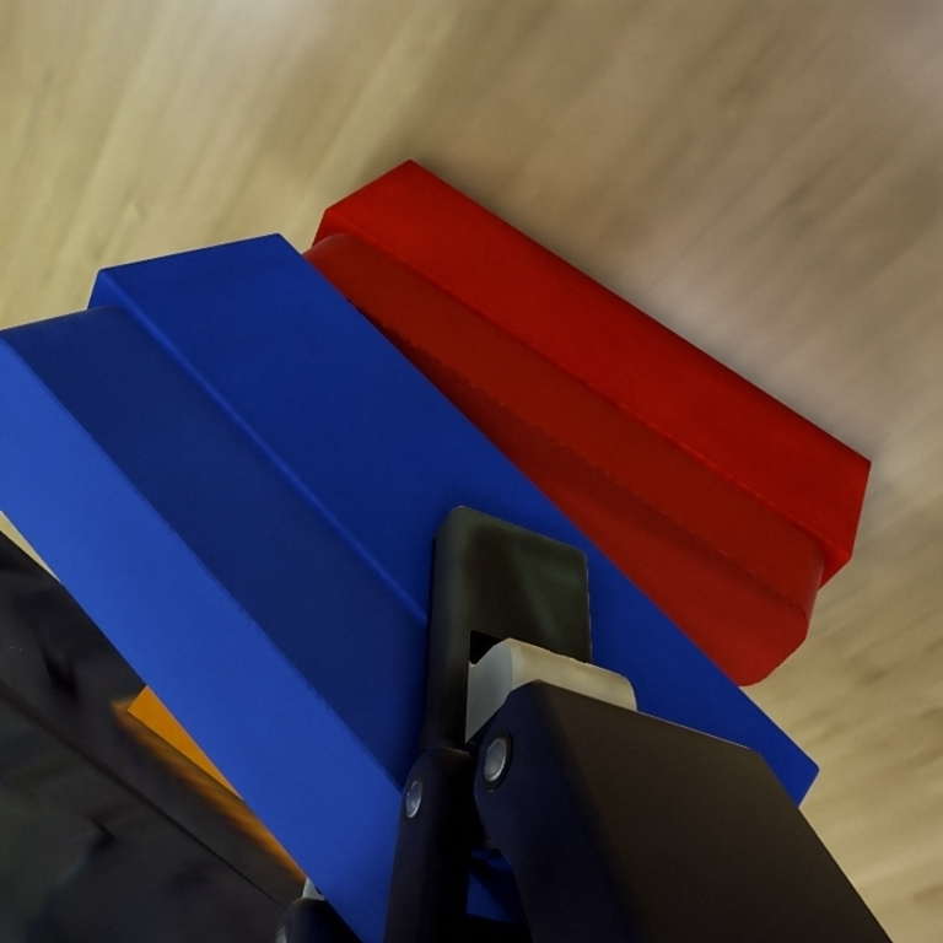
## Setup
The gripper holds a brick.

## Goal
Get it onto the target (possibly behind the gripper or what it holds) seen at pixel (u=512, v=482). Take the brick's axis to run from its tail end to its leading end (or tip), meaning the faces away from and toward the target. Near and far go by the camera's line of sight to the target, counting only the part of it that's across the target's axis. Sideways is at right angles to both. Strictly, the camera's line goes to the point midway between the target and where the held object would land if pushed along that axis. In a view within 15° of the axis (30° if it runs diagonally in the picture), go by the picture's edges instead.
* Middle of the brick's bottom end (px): (483, 535)
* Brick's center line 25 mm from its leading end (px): (392, 594)
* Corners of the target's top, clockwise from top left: (274, 248), (829, 622), (740, 704), (236, 359)
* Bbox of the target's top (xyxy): [236, 248, 829, 704]
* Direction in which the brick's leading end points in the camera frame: [0.57, -0.32, 0.76]
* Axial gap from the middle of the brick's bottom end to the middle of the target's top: 24 mm
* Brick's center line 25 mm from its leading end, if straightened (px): (419, 624)
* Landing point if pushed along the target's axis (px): (532, 466)
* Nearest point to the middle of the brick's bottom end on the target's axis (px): (462, 550)
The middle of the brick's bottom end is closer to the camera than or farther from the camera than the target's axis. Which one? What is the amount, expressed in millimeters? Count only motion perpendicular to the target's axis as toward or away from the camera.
6 mm closer
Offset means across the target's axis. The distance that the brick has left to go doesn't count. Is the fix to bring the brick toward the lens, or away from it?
Away from the lens, 6 mm.
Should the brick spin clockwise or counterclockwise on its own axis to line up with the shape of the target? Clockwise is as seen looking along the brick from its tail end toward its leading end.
Counterclockwise
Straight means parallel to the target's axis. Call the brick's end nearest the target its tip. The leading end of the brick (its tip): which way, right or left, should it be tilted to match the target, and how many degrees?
Left, 14°
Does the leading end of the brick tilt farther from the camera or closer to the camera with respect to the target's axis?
Farther
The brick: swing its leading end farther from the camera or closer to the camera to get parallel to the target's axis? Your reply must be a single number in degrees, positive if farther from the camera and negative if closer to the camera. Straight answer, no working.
-2
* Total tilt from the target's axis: 14 degrees
